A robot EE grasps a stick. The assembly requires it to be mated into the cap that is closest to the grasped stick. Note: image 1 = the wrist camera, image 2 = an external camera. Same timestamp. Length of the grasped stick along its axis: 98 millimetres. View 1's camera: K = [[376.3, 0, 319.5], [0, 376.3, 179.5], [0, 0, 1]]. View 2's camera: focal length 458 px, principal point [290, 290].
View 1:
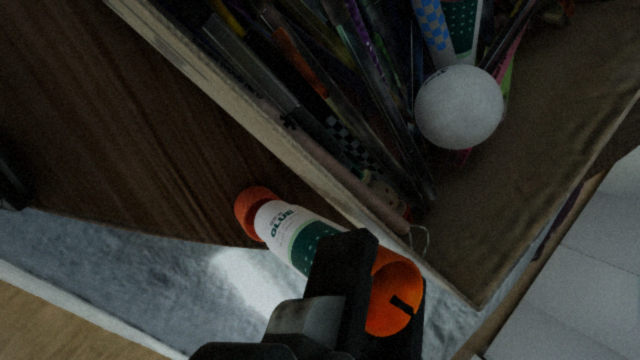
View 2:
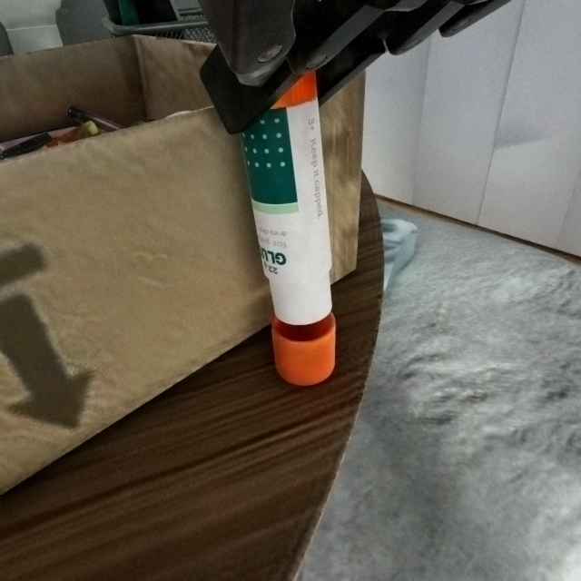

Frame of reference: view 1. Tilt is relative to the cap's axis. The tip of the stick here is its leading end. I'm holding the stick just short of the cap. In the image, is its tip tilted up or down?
Down

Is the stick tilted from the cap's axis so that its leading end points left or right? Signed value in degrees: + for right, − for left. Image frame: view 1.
-5

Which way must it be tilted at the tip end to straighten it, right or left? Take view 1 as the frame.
right

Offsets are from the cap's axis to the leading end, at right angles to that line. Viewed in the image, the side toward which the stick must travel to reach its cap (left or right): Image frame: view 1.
Left

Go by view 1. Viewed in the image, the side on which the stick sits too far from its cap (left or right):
Right
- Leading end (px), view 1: [274, 221]
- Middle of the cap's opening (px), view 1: [266, 219]
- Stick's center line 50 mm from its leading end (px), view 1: [319, 250]
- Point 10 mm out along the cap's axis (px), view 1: [272, 225]
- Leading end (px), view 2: [303, 307]
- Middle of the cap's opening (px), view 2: [303, 321]
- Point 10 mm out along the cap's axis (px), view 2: [302, 302]
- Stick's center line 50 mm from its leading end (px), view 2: [287, 190]
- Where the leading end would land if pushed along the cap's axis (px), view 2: [303, 316]
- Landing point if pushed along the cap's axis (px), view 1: [272, 218]

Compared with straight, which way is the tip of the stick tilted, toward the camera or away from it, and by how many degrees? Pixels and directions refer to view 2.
Toward the camera, 5°

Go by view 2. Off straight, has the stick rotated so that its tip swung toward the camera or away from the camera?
Toward the camera
